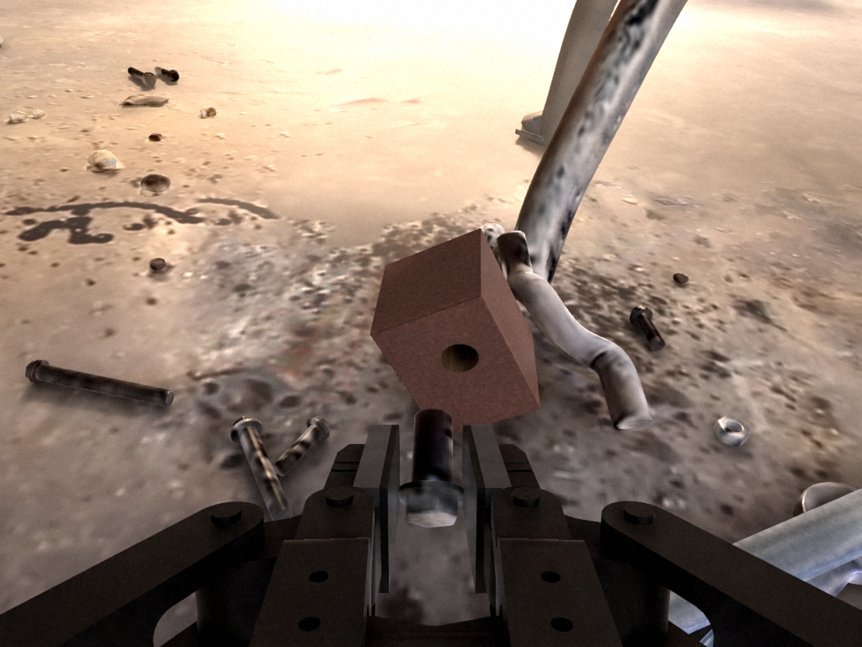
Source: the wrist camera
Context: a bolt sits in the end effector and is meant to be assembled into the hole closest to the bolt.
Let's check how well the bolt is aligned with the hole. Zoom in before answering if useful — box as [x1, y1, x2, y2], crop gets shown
[290, 330, 560, 600]
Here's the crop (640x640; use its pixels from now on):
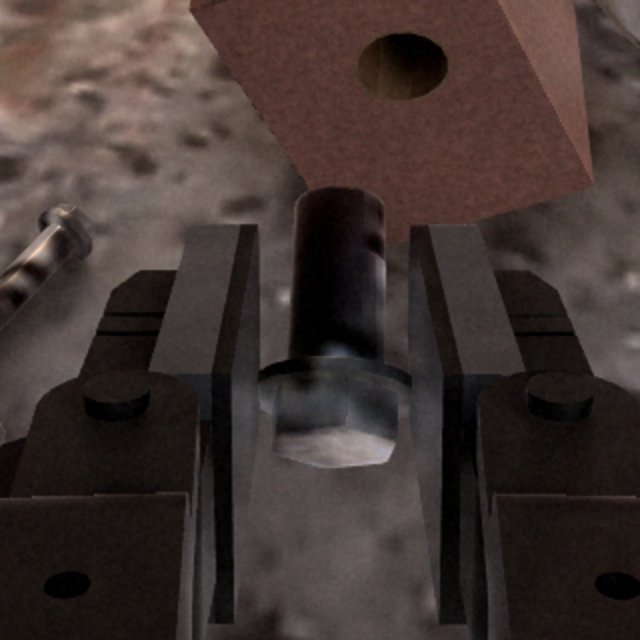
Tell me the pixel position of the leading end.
[340, 205]
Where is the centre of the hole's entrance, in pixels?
[402, 67]
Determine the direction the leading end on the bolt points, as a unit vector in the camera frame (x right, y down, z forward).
[0.05, -0.80, 0.59]
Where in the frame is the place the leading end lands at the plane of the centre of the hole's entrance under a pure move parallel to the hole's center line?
[353, 51]
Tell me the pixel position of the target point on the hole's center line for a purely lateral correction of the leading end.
[396, 222]
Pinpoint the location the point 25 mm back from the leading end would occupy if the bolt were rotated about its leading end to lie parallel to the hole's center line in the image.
[326, 387]
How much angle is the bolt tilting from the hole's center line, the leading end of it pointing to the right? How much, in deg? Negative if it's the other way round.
-1
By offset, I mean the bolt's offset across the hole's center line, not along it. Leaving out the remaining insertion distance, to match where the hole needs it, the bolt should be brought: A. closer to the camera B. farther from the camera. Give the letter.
B
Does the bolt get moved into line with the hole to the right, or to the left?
right
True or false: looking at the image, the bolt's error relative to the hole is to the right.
False
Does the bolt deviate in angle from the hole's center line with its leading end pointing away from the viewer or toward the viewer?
Toward
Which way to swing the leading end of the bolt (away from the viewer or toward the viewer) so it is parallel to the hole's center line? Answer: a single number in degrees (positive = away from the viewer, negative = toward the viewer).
+17
